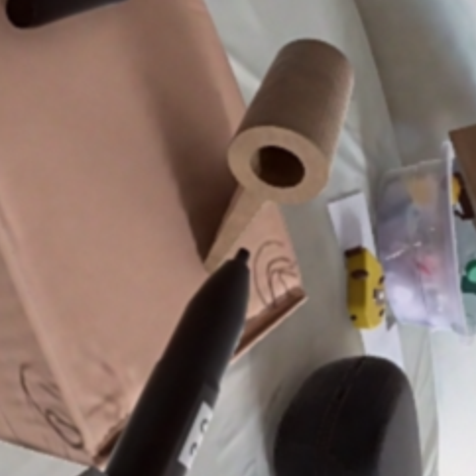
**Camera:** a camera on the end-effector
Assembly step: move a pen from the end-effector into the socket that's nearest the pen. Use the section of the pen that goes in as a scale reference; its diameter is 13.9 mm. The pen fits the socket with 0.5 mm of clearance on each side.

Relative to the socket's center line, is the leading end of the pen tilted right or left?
right

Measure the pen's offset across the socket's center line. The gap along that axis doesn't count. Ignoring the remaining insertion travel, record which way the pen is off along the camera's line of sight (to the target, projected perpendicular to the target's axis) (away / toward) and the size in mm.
Away, 7.9 mm

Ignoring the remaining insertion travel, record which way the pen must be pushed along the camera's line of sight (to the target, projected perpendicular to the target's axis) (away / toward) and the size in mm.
Toward, 7.9 mm

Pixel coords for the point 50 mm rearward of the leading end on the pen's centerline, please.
(164, 430)

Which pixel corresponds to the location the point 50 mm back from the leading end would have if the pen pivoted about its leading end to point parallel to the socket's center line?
(172, 436)

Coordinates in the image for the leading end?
(246, 248)

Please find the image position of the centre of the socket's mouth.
(277, 167)

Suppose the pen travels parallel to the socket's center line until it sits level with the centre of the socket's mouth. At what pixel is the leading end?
(269, 186)

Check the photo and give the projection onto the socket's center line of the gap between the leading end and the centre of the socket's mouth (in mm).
23.1 mm

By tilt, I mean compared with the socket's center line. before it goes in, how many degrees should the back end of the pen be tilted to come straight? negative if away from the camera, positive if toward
-3°

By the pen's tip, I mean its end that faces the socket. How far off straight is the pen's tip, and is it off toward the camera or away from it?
3°, away from the camera
